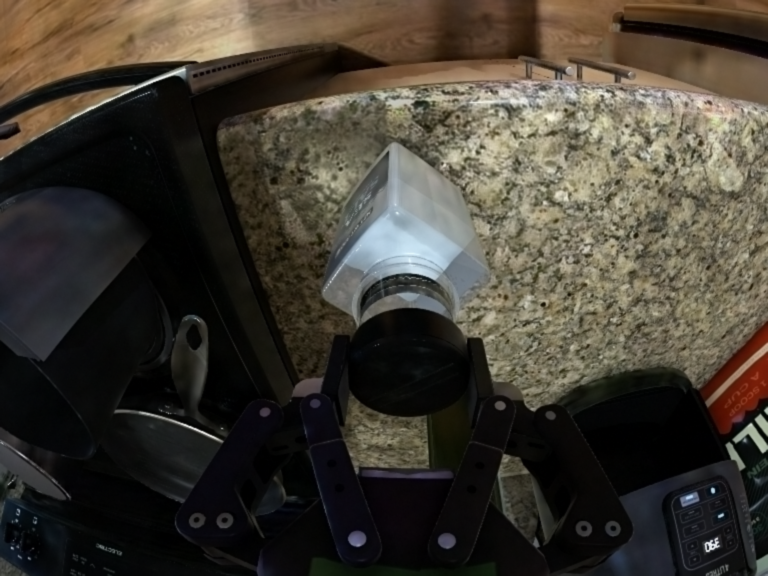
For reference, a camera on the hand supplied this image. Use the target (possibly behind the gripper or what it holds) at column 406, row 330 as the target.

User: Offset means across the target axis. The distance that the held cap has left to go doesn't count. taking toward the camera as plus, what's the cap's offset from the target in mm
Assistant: -3.2 mm
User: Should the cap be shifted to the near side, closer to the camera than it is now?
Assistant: Yes
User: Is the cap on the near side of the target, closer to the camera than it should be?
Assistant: No
